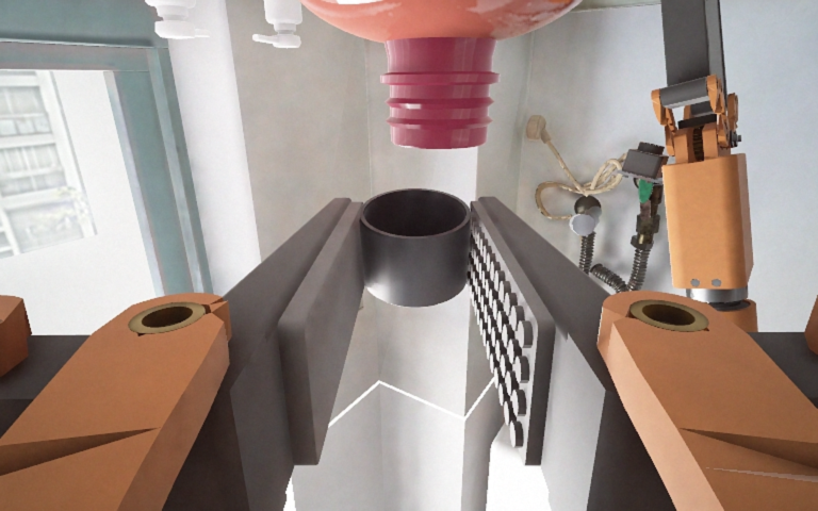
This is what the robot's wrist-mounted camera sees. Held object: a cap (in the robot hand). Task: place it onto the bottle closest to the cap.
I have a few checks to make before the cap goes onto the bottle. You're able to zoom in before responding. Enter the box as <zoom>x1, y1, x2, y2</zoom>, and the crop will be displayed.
<zoom>220, 60, 500, 340</zoom>
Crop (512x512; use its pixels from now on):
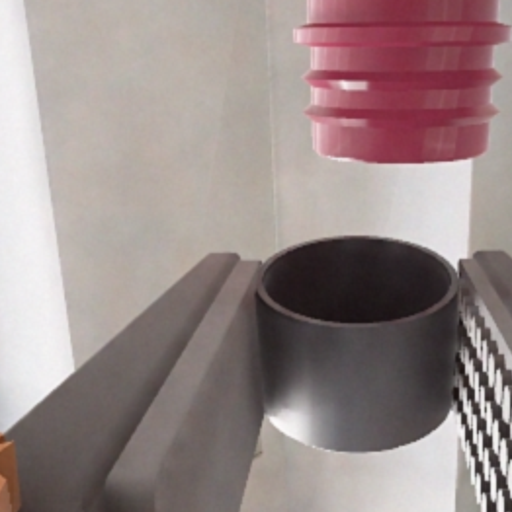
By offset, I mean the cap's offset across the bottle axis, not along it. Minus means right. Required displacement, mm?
-5.3 mm
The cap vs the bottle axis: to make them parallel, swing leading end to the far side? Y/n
Yes
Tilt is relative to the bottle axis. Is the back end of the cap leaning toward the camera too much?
No
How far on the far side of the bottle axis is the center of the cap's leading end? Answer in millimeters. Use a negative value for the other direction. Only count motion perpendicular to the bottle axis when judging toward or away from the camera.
-6.9
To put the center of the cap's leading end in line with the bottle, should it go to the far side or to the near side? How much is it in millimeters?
Far side, 6.9 mm
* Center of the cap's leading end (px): (356, 276)
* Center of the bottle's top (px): (400, 151)
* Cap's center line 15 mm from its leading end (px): (356, 376)
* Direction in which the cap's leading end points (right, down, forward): [0.00, -0.85, -0.53]
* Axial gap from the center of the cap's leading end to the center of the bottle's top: 14.4 mm
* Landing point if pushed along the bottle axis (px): (356, 159)
